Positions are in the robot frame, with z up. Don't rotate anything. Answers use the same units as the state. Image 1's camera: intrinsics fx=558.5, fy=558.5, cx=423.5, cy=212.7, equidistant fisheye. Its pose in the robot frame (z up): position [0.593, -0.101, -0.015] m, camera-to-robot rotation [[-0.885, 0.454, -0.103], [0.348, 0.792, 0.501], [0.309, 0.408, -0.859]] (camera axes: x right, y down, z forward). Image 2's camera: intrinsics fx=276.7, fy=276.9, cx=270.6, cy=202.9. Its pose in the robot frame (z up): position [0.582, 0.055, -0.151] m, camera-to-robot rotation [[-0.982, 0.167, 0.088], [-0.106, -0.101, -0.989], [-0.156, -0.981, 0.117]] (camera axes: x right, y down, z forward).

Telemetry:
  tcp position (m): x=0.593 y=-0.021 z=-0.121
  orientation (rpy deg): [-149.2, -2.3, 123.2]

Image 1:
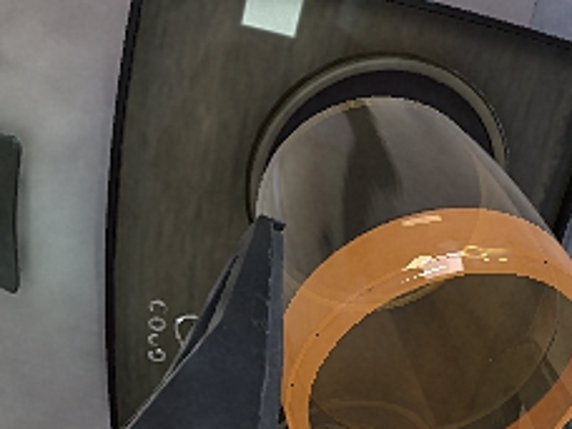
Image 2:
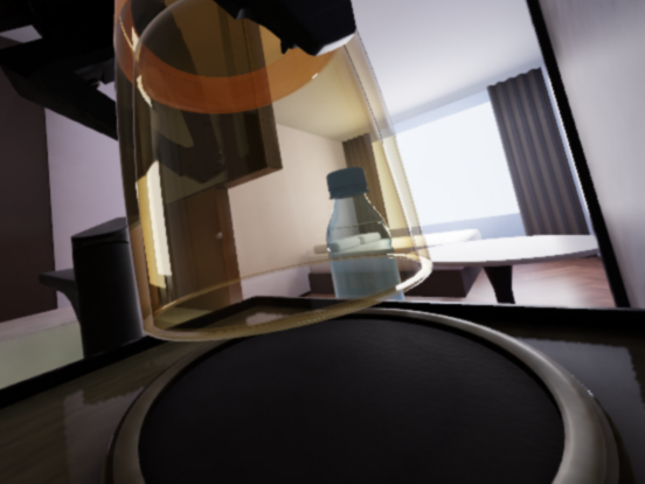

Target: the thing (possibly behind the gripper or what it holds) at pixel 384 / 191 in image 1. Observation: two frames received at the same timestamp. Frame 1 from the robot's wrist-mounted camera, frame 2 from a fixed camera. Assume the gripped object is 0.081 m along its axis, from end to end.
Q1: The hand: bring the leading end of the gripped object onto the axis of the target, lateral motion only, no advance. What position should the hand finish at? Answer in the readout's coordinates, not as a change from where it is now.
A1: x=0.587 y=-0.016 z=-0.121
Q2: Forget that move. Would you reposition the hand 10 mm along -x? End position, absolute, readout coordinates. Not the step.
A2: x=0.583 y=-0.021 z=-0.121
